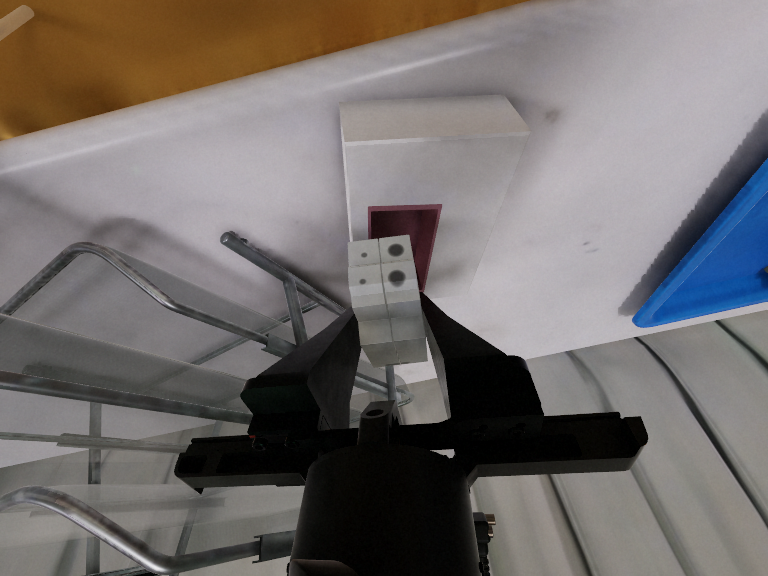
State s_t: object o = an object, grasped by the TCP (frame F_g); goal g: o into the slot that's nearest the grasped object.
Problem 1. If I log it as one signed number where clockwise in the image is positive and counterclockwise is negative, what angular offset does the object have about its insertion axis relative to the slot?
-10°
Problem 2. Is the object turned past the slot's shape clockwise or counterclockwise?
counterclockwise
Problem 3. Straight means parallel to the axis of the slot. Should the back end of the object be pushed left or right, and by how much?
Right, 4°
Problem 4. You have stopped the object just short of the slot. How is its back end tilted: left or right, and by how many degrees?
Left, 4°
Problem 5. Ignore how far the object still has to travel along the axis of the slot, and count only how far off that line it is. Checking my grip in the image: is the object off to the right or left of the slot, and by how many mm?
Left, 10.5 mm
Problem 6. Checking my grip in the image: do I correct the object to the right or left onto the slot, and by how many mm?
Right, 10.5 mm
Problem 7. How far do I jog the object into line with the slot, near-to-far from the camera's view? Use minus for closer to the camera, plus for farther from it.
+3.7 mm
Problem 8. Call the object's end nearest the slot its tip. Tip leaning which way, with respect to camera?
Toward the camera.
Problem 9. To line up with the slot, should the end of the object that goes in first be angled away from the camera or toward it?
away
